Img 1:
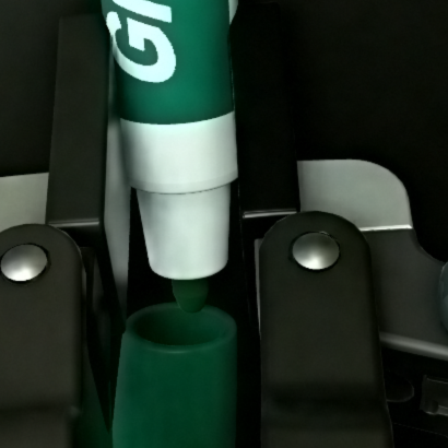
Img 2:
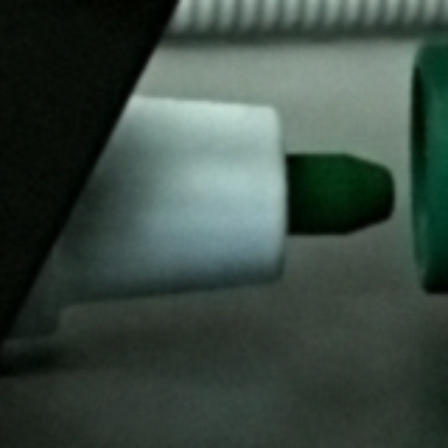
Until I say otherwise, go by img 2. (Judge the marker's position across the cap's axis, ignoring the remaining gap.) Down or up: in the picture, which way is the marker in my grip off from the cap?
down
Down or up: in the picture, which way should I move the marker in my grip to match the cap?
up
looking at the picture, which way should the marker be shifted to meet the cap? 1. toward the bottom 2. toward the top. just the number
2
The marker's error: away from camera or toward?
Away from the camera.
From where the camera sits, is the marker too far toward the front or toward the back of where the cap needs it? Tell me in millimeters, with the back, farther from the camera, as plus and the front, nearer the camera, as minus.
+1.9 mm
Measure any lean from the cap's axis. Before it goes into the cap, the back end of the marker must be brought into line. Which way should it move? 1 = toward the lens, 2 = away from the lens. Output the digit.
2
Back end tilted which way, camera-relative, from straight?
Toward the camera.
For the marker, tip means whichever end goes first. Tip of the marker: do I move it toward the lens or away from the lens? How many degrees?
Toward the lens, 4°
